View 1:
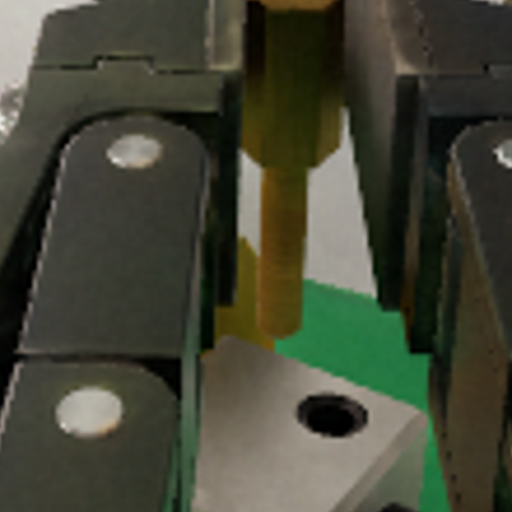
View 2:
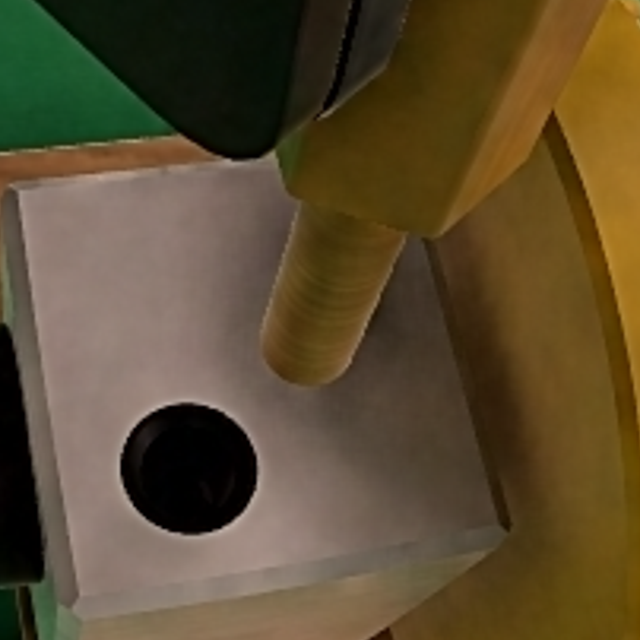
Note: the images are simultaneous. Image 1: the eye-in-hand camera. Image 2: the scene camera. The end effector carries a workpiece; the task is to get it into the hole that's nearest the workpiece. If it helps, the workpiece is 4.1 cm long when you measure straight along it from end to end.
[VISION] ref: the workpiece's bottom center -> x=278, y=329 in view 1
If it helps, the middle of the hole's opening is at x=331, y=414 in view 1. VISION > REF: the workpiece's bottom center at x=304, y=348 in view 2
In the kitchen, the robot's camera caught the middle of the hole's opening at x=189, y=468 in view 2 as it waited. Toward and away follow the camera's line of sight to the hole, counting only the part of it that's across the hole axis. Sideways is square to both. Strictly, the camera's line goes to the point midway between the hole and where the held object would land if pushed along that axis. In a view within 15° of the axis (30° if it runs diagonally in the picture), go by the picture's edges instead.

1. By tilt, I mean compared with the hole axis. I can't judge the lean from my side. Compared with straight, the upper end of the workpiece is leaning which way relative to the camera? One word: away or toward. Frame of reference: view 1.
toward
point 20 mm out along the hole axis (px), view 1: x=344, y=255
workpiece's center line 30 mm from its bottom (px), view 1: x=289, y=84
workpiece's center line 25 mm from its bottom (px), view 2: x=400, y=89
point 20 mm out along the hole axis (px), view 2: x=233, y=354
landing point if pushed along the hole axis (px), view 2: x=275, y=406
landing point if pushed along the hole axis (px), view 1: x=273, y=409
